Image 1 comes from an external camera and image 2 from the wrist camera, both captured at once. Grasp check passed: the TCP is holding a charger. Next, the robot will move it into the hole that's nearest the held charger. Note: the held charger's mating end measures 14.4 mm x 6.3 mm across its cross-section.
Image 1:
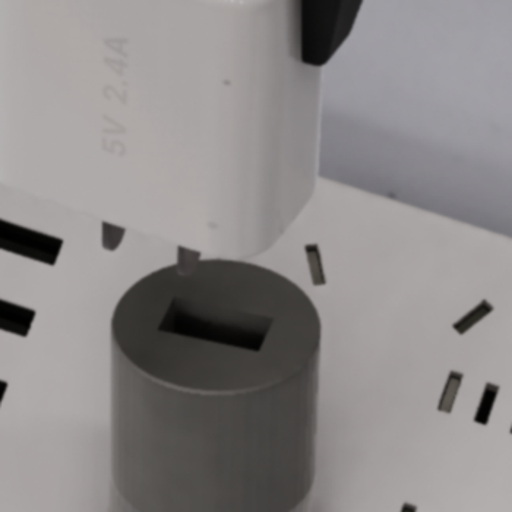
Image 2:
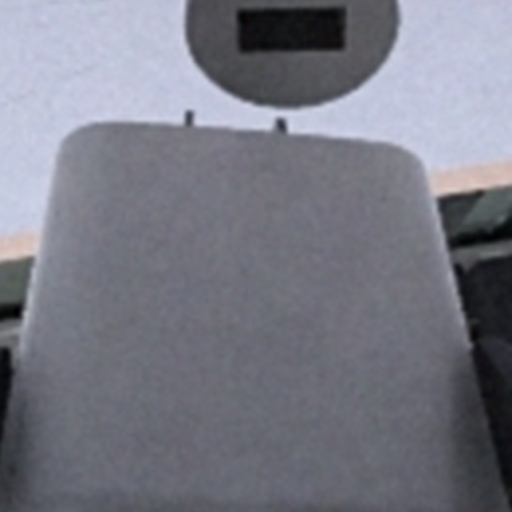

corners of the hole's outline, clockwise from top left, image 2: (236, 9), (347, 5), (345, 50), (237, 53)
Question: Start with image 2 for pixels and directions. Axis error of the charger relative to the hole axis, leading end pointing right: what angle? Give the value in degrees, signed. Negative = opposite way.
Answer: -1
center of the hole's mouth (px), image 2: (291, 30)
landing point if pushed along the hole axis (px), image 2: (232, 57)
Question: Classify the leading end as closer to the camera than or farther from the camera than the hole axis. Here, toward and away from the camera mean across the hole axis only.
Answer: farther
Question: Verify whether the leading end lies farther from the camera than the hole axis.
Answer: yes
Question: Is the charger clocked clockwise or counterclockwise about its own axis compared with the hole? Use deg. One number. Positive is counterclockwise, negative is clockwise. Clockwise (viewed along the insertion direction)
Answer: -9
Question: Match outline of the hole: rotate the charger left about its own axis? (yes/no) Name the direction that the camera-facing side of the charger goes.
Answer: yes
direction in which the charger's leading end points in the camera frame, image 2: [0.01, -0.61, 0.79]
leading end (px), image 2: (233, 121)
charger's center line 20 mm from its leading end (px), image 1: (154, 157)
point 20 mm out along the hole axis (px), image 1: (217, 225)
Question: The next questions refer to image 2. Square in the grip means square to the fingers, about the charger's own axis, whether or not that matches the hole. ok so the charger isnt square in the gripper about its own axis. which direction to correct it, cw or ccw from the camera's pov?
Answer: ccw
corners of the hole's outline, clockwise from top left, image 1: (174, 297), (274, 318), (258, 351), (157, 329)
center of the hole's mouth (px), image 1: (215, 324)
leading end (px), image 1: (151, 259)
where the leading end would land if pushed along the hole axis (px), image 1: (150, 331)
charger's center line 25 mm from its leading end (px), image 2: (236, 255)
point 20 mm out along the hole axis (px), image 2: (299, 118)
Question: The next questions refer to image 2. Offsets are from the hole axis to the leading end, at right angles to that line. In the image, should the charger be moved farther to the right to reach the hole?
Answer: Yes
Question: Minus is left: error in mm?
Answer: -9.3 mm
